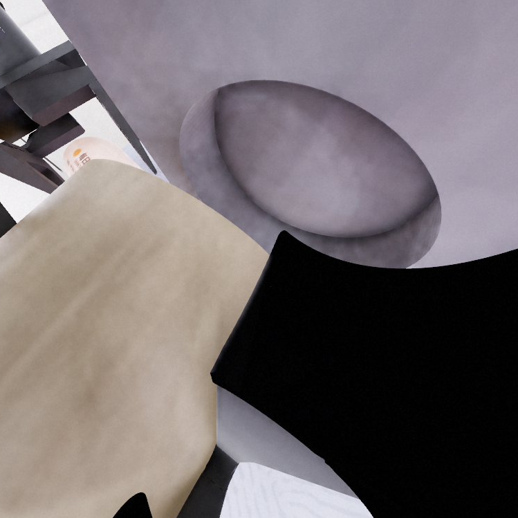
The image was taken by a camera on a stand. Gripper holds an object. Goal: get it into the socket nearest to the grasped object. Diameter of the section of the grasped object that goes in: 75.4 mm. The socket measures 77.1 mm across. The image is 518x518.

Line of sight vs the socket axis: 59 degrees

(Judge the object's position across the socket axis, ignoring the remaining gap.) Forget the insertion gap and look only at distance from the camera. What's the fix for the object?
Move it toward the camera.

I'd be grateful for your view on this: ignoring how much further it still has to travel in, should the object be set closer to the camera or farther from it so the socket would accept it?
closer
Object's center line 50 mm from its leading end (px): [104, 378]
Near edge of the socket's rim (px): [388, 123]
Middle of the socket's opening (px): [284, 218]

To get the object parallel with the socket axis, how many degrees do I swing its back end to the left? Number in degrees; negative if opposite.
0
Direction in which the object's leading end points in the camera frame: [0.46, -0.83, 0.32]

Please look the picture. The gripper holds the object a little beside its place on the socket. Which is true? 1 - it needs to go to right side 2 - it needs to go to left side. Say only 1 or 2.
1
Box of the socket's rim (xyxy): [179, 81, 441, 277]
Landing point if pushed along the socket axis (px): [220, 207]
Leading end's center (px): [197, 242]
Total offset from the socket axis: 28.7 mm
